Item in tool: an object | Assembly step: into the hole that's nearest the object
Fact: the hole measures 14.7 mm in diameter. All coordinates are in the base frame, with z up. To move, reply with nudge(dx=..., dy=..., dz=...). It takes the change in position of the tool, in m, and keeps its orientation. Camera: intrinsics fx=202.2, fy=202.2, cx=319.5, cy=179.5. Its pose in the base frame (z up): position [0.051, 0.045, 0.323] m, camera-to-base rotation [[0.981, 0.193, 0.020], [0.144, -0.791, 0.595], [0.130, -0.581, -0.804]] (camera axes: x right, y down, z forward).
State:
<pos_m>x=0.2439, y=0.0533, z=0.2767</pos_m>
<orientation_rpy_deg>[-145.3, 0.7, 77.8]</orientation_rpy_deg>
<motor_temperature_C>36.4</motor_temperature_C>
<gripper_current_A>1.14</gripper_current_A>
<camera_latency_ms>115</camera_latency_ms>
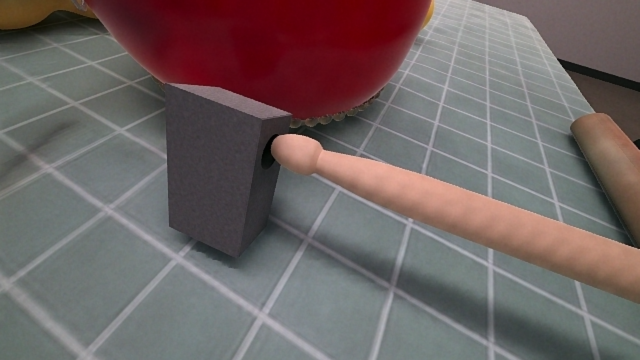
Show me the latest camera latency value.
115 ms
